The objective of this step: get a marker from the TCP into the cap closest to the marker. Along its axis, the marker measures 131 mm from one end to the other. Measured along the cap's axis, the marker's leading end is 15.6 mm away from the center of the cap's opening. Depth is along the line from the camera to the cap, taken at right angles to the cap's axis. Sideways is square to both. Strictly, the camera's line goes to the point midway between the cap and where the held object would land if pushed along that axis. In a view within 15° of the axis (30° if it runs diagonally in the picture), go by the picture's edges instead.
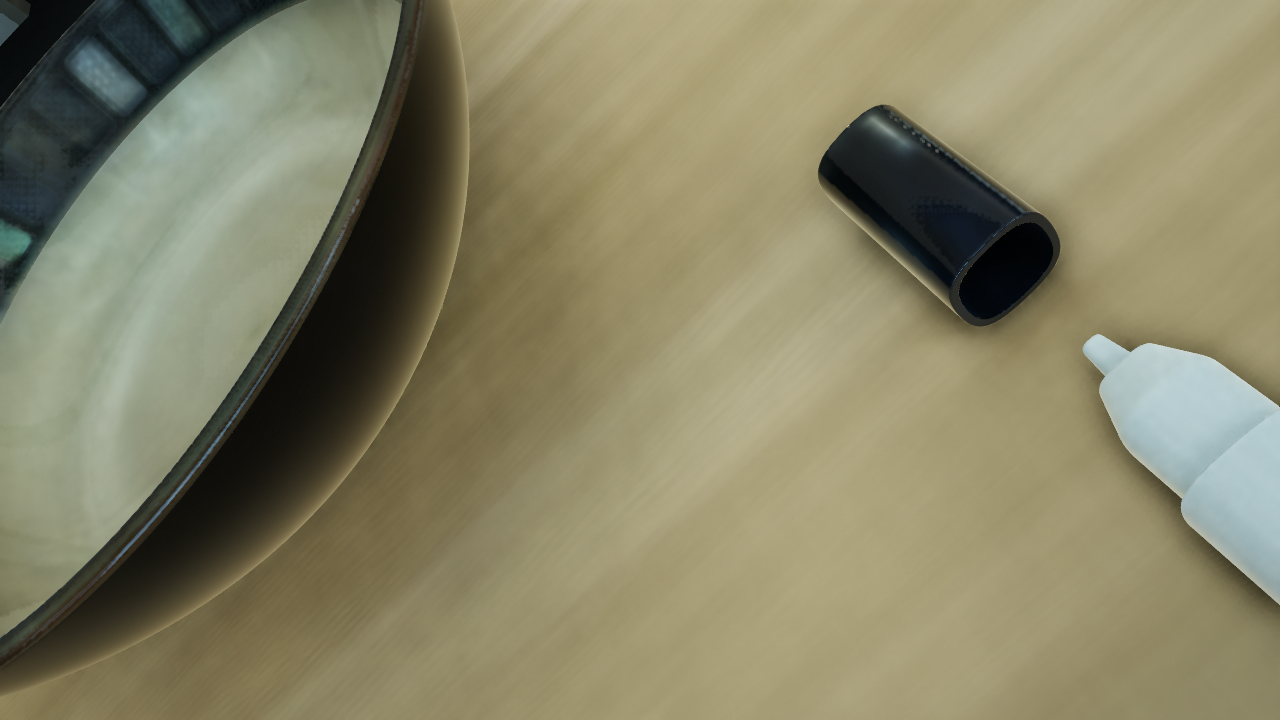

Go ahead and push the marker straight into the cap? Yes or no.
Yes. It's lined up and straight, so push it straight in.
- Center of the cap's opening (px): (1006, 272)
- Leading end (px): (1089, 341)
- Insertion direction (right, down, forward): [-0.42, -0.61, 0.67]
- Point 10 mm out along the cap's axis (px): (1055, 312)
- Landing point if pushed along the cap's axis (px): (1010, 277)
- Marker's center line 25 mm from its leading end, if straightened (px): (1245, 469)
